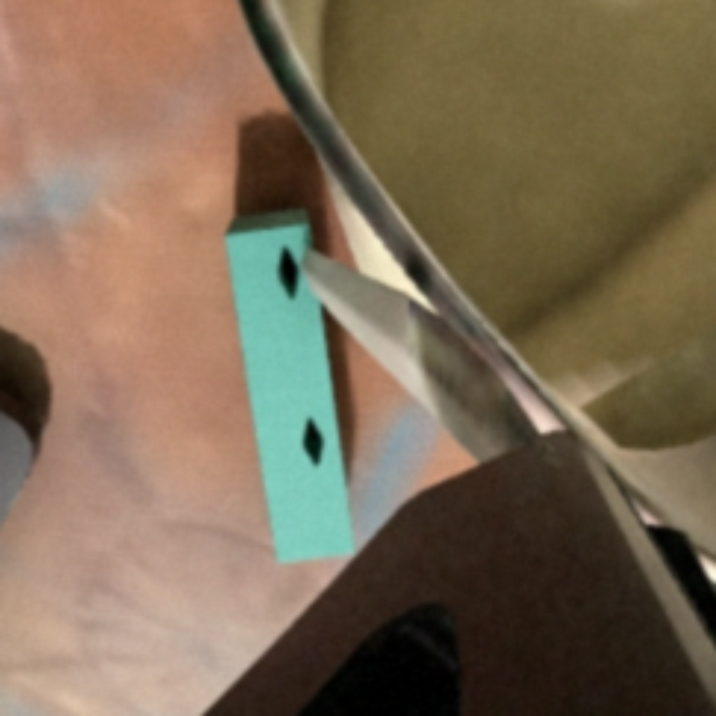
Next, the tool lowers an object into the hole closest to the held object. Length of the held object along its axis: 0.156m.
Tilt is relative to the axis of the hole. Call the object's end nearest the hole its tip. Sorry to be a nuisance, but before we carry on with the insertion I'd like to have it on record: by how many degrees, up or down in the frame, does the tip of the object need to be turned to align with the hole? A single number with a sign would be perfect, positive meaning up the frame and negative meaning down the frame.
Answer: +4°

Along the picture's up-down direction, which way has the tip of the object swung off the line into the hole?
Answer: Downward

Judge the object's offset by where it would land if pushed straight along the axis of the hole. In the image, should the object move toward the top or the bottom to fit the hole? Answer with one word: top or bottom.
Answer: bottom

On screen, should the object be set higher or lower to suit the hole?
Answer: lower

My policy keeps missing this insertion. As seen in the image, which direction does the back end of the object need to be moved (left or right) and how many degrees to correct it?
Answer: Left, 5 degrees

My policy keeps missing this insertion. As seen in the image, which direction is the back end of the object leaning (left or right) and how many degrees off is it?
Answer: Right, 5 degrees

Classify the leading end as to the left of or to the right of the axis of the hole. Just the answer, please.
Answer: right

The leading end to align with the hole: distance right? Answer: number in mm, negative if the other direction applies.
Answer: -3.5
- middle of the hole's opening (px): x=288, y=273
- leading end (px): x=305, y=265
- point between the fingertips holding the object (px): x=558, y=528
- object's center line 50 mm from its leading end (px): x=341, y=298
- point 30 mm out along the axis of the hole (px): x=288, y=302
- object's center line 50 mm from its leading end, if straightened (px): x=312, y=319
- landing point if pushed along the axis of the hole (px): x=305, y=263
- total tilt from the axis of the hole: 6 degrees
